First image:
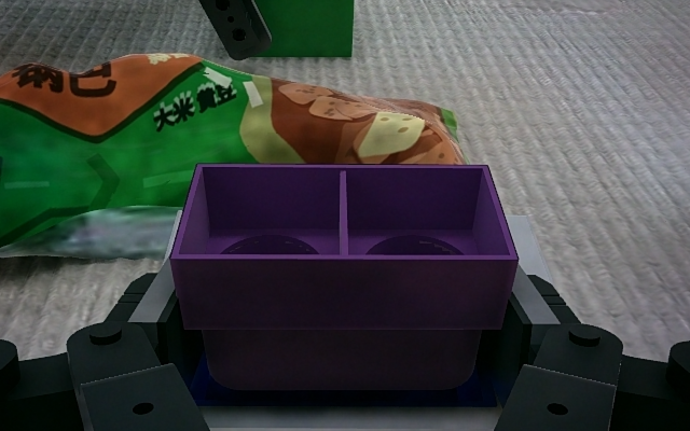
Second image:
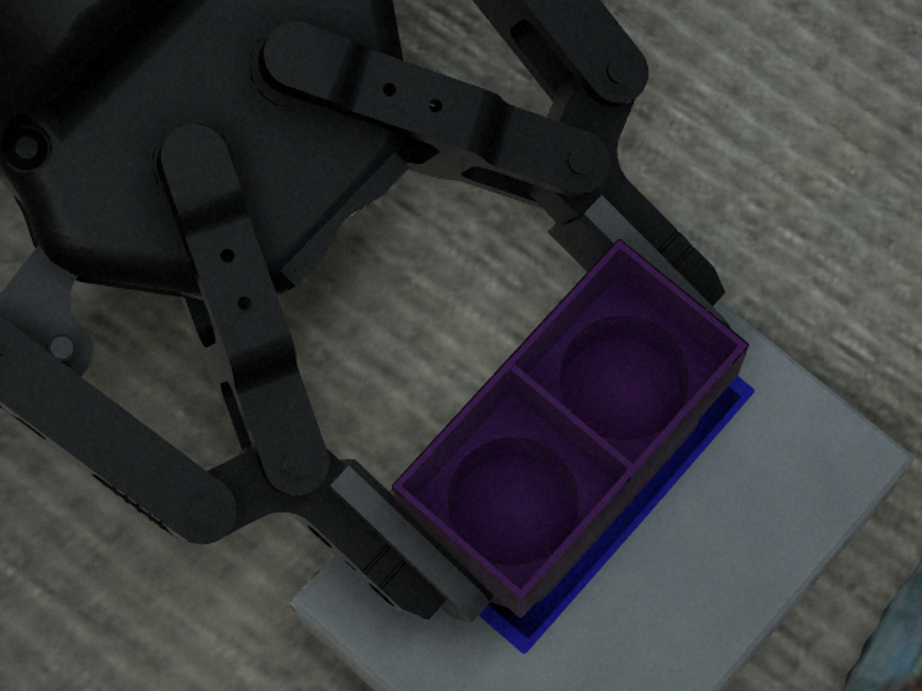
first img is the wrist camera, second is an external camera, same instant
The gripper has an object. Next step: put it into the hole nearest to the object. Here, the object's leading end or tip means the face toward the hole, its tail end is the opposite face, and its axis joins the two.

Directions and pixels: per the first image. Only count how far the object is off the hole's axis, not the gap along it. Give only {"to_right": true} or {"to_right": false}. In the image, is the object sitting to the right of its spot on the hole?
{"to_right": true}
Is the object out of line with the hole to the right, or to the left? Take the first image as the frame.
right
